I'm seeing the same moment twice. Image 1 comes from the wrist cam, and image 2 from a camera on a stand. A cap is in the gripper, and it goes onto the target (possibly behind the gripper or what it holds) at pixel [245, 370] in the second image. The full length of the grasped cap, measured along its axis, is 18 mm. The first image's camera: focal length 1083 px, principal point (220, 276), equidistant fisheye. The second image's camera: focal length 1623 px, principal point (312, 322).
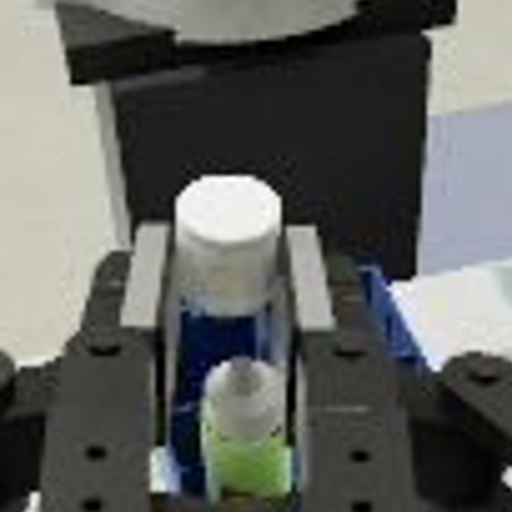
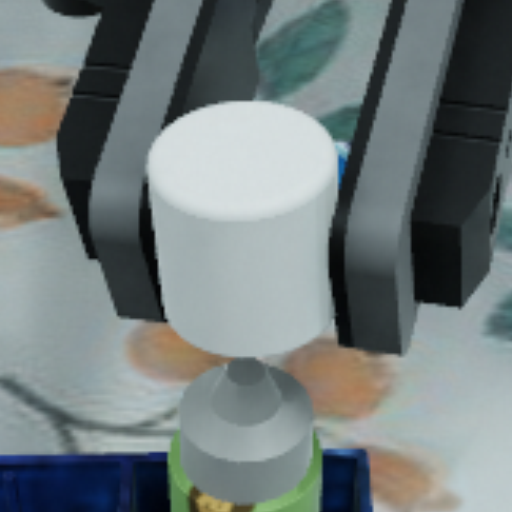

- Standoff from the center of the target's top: 16.0 mm
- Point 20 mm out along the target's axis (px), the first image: (236, 285)
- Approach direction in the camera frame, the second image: [-0.03, 0.71, 0.70]
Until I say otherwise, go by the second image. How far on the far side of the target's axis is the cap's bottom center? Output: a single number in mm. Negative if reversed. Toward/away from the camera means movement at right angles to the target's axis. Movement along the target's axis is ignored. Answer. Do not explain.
-5.3
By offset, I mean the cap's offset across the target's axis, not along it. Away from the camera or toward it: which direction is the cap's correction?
Away from the camera.
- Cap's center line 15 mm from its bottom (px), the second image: (243, 179)
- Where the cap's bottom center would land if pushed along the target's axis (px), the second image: (251, 406)
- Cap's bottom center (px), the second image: (252, 298)
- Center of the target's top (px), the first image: (242, 364)
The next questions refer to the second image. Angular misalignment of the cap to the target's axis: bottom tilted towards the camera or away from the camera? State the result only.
Towards
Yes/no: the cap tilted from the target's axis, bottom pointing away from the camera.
No
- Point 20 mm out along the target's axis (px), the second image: (246, 234)
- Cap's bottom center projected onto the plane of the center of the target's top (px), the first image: (232, 345)
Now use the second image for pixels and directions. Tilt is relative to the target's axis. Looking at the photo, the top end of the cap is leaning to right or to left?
left
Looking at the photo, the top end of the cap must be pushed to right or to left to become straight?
right
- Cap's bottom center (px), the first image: (227, 283)
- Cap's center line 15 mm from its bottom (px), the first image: (228, 219)
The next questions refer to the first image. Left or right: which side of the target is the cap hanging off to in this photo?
left
